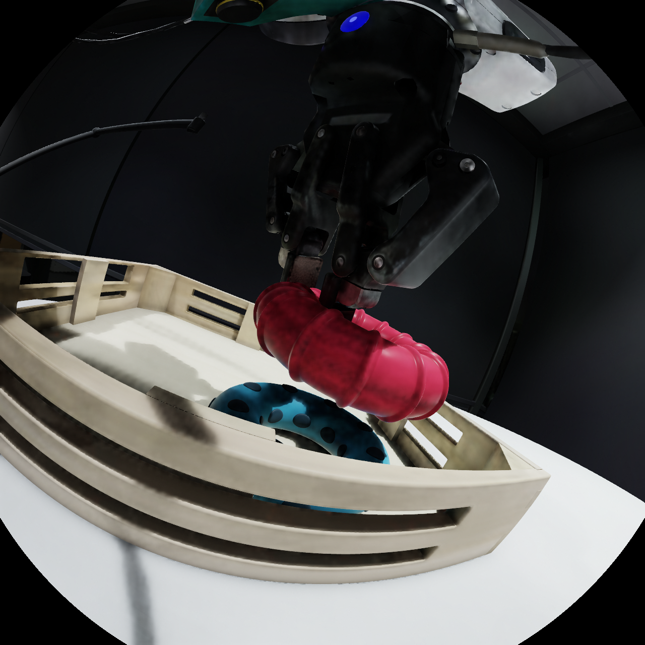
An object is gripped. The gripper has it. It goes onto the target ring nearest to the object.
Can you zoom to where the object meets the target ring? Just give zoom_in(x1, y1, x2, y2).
zoom_in(130, 200, 500, 570)
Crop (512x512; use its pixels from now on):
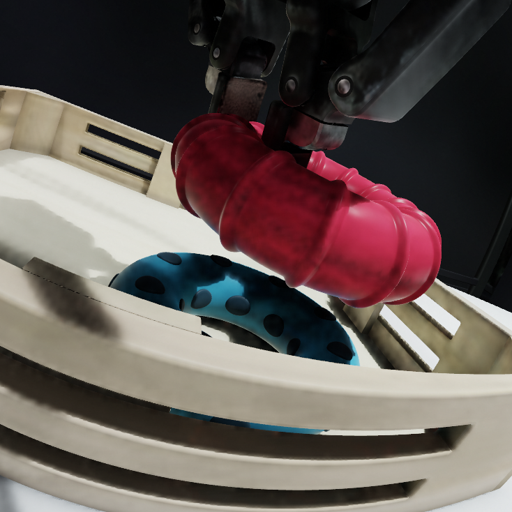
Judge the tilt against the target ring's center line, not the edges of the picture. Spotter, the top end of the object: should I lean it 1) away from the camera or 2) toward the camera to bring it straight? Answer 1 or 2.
1
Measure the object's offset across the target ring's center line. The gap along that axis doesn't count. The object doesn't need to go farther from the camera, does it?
No, it doesn't.
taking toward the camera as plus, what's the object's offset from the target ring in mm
-3.6 mm
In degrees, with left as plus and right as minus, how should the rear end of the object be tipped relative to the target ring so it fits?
+4°
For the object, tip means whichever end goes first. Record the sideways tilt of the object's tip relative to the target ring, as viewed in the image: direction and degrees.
Left, 4°
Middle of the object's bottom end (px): (291, 236)
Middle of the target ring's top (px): (250, 301)
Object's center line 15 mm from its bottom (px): (311, 198)
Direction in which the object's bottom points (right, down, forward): [-0.43, 0.89, 0.17]
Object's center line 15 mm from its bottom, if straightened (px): (308, 196)
